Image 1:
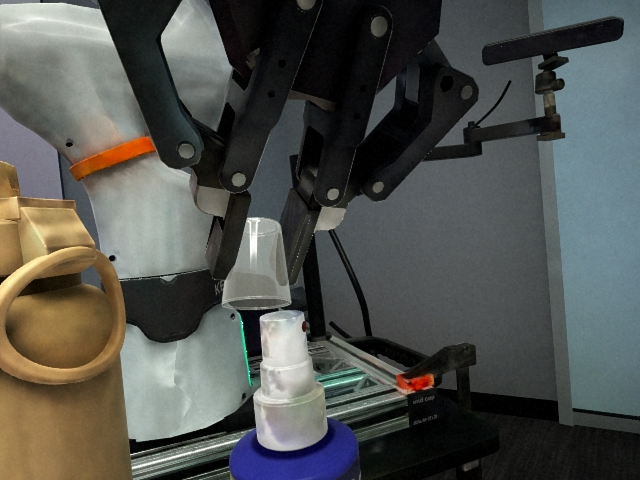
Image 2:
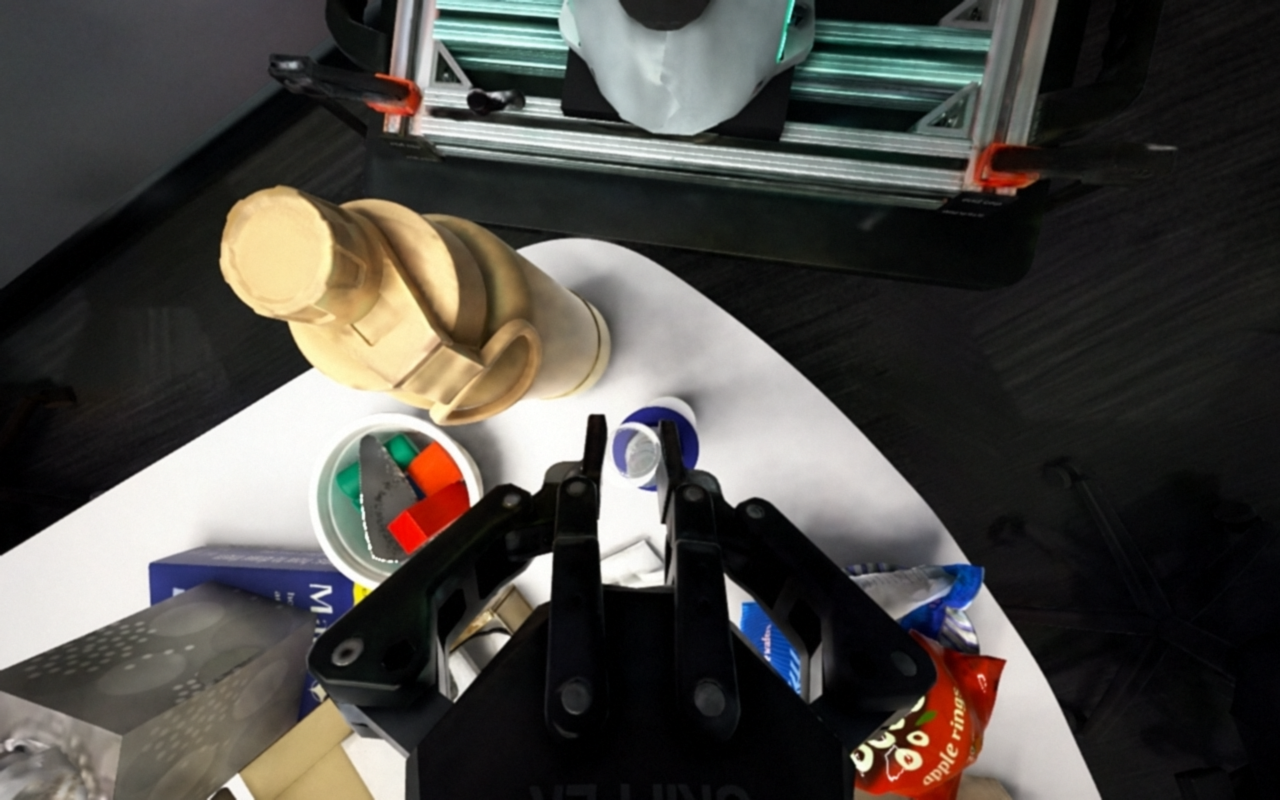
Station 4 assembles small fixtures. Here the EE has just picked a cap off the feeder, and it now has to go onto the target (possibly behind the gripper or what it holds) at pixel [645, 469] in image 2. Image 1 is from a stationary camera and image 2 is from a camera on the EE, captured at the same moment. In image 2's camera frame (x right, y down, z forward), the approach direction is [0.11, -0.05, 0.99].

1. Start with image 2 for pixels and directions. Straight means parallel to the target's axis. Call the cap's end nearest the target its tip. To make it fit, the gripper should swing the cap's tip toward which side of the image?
Right

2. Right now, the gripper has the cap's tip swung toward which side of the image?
Left

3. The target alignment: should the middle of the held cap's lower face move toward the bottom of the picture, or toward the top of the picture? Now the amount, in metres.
Down, 0.006 m

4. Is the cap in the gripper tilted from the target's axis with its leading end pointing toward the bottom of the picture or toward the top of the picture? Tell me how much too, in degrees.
Down, 16°

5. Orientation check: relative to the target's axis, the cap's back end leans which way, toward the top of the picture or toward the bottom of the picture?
Up
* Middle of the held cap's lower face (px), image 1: [256, 304]
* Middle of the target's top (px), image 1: [281, 314]
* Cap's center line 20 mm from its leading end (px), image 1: [256, 255]
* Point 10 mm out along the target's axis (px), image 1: [279, 289]
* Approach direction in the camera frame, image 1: [0.09, 1.00, 0.03]
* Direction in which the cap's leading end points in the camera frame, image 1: [0.06, 0.95, -0.31]
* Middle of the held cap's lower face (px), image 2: [627, 457]
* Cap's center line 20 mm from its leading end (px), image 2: [630, 453]
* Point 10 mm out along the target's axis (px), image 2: [643, 474]
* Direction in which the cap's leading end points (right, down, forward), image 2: [-0.09, 0.22, 0.97]
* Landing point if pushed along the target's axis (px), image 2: [629, 455]
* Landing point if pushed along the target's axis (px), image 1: [258, 316]
